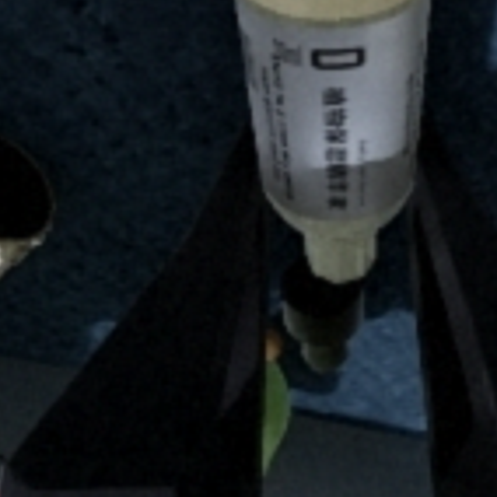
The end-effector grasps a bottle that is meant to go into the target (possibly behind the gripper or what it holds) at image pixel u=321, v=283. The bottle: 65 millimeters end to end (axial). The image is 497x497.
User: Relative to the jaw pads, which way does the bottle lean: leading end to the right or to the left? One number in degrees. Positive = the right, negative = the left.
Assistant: 0

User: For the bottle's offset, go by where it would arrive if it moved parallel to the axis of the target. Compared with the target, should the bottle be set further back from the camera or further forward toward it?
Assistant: Further back

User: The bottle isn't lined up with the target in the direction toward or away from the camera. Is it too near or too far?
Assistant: Too near

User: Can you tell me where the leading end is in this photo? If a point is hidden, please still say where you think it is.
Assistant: (340,256)

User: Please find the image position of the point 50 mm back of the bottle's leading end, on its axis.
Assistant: (333,34)

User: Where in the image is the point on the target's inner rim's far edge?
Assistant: (320,257)

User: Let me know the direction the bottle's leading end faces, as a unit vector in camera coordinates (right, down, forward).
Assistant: [0.03, 0.63, 0.78]

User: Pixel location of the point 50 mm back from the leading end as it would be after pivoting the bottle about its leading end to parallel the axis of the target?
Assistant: (332,36)

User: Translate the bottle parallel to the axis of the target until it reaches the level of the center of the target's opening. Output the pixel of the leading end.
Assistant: (342,291)

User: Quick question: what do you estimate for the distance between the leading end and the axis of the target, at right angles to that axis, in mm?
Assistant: 5.0 mm
